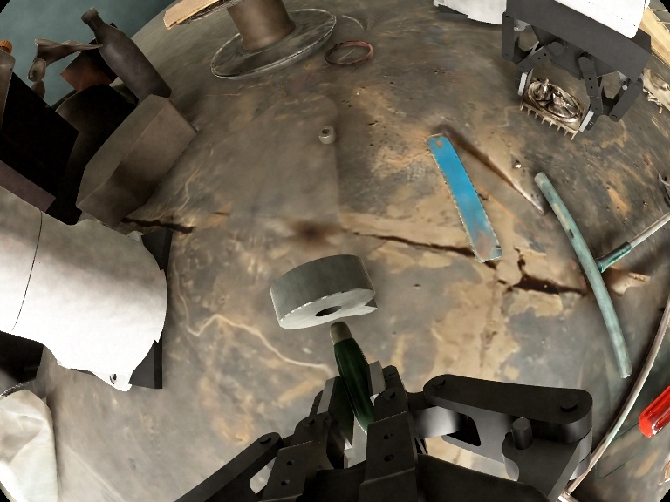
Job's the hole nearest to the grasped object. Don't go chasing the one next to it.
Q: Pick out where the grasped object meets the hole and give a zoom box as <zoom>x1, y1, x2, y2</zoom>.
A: <zoom>280, 280, 380, 380</zoom>
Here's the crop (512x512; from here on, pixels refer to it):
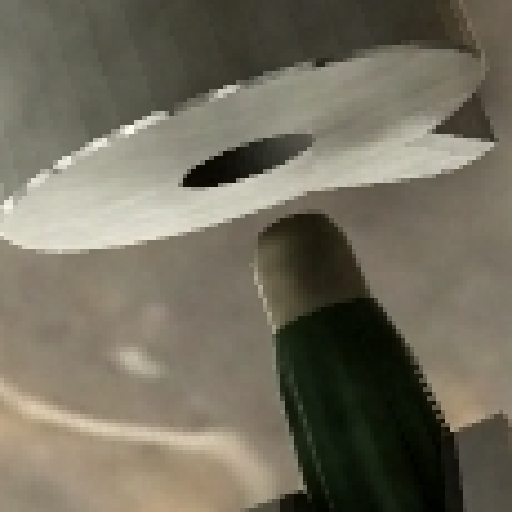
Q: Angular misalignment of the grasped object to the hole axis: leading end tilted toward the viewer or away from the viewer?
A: away
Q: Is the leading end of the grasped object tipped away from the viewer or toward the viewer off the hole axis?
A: away
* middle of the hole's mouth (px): (247, 161)
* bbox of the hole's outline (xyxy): [179, 132, 314, 188]
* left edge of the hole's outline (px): (180, 185)
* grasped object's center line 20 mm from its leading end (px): (349, 385)
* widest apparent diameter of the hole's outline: 142 px
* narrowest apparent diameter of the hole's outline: 33 px
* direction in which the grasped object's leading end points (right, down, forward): [-0.32, -0.77, 0.55]
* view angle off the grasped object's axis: 71°
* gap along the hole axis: 7.6 mm
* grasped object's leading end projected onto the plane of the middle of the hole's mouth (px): (266, 159)
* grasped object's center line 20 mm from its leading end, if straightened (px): (350, 389)
